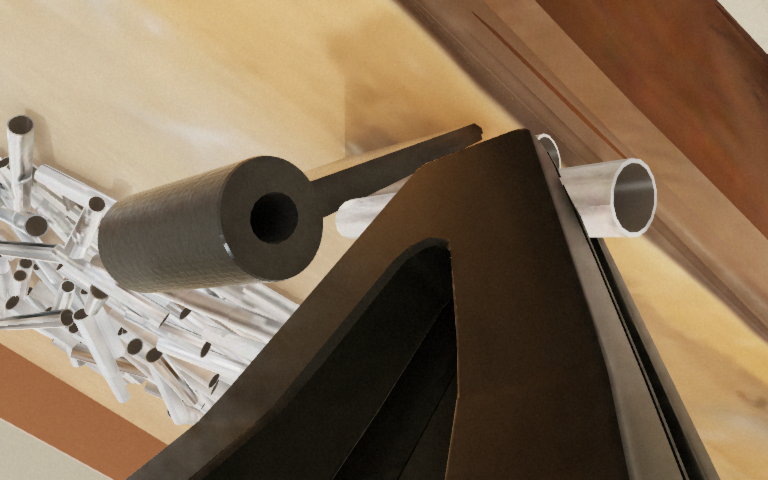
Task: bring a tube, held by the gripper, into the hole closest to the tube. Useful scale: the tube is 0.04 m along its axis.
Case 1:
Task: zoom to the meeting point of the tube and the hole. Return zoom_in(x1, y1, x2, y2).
zoom_in(190, 100, 410, 320)
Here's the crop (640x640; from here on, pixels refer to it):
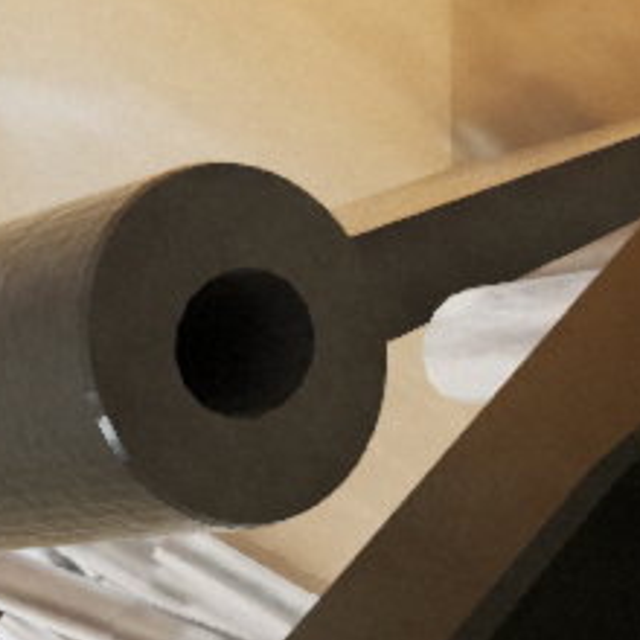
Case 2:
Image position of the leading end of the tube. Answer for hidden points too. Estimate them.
(474, 345)
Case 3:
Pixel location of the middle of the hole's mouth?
(246, 342)
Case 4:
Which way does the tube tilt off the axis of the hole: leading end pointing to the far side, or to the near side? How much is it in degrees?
far side, 4°
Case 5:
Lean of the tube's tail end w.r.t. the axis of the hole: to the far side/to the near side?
near side
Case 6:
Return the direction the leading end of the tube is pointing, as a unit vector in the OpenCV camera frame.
[-0.66, 0.03, 0.75]
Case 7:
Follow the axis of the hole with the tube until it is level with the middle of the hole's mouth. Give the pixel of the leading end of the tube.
(299, 376)
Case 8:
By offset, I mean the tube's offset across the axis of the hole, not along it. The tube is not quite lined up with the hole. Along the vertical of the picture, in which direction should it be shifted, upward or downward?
Upward
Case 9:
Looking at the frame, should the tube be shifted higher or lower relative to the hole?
Higher
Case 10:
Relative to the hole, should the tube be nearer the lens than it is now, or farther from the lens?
Nearer
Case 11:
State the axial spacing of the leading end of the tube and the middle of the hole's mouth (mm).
12.8 mm
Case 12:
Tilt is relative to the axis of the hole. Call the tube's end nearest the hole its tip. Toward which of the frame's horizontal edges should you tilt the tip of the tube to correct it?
Toward the bottom edge
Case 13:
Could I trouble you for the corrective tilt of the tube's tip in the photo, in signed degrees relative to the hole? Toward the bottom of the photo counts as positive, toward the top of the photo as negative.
+3°
